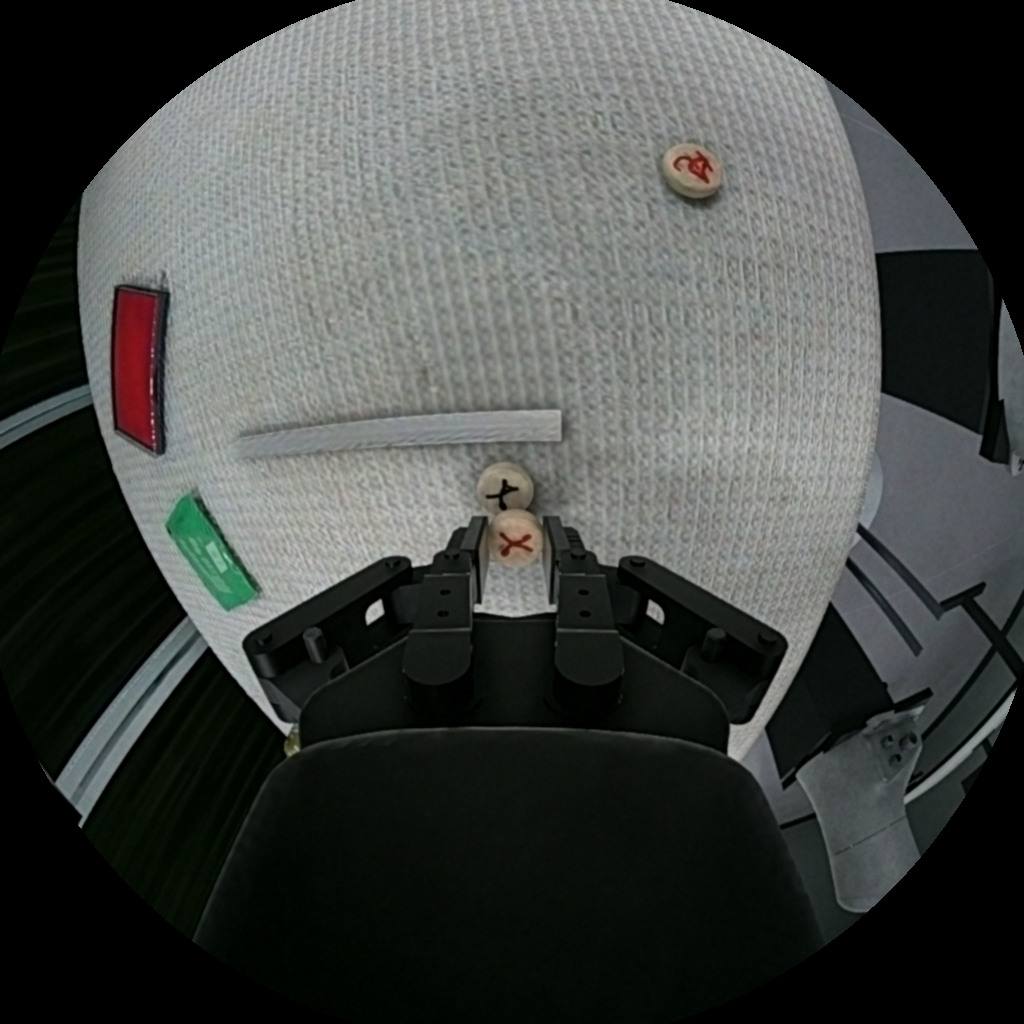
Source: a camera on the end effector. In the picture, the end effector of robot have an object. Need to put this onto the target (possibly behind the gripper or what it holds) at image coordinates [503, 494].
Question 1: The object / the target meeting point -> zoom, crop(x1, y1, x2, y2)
crop(430, 410, 590, 570)
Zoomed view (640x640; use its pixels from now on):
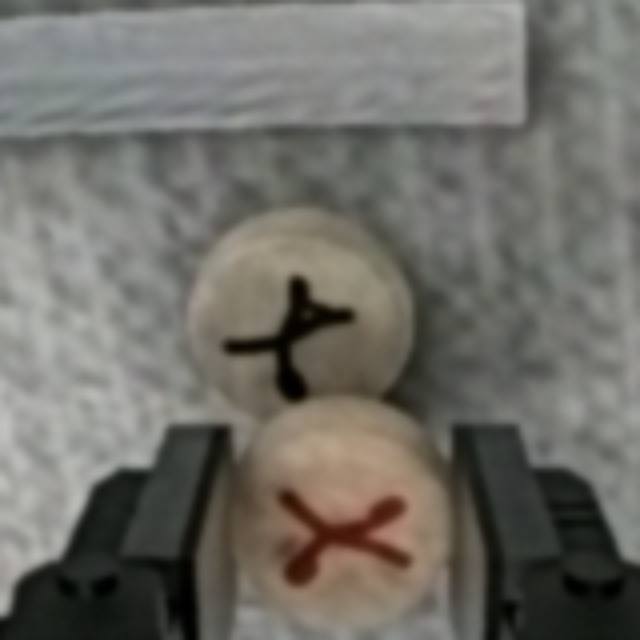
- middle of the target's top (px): (293, 339)
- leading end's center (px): (342, 490)
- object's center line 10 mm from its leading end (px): (342, 531)
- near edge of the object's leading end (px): (369, 394)
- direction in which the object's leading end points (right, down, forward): [0.01, -0.39, 0.92]
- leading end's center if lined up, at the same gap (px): (286, 358)
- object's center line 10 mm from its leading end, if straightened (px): (331, 538)
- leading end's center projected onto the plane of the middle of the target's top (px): (347, 469)
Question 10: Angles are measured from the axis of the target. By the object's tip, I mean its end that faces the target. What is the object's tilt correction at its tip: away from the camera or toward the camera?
The tip needs 6° toward the camera.
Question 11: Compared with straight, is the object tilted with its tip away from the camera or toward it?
It's tilted with its tip away from the camera.
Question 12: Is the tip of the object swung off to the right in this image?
No.
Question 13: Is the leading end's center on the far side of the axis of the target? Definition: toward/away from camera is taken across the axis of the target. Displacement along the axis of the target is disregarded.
yes
